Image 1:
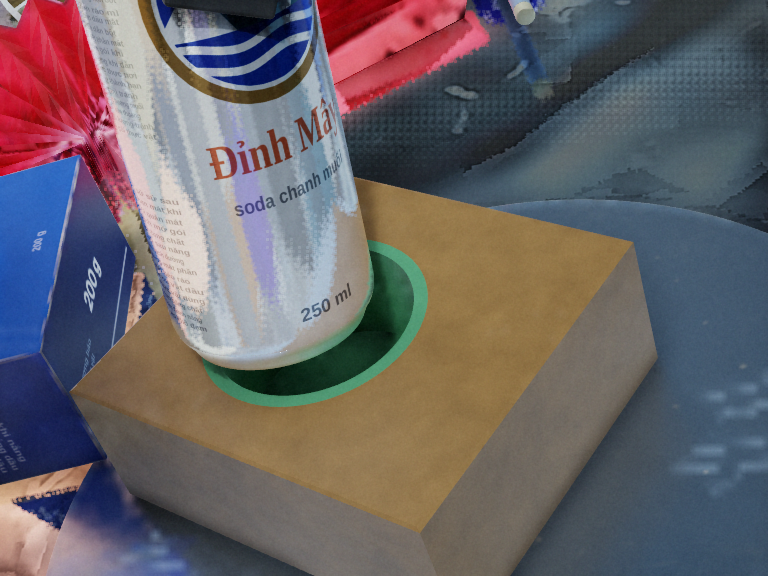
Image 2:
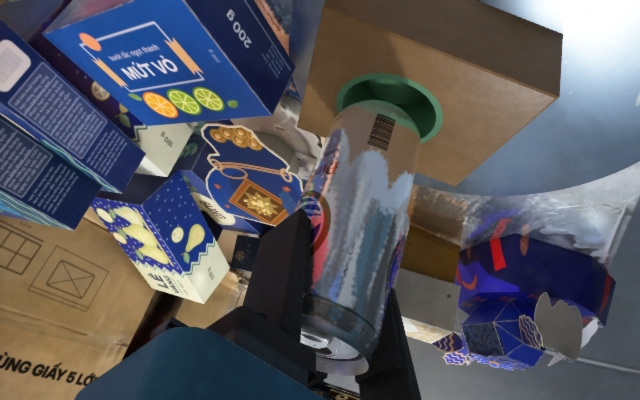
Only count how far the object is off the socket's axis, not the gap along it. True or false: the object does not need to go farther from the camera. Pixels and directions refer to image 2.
True
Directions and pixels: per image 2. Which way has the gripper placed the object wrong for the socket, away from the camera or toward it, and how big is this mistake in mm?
Away from the camera, 9.0 mm.
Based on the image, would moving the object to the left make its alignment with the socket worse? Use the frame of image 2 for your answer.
Yes
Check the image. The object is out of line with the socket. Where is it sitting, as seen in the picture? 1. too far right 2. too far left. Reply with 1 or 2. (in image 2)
2
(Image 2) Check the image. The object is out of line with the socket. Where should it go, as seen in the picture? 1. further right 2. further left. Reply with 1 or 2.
1
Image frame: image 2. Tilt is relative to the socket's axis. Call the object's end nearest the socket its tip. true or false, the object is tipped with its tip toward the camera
false
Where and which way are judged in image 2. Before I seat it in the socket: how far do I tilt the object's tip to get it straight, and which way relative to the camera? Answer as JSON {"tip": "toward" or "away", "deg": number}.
{"tip": "toward", "deg": 12.1}
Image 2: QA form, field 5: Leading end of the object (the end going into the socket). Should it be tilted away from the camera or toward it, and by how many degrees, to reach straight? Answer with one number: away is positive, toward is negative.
-12.1°
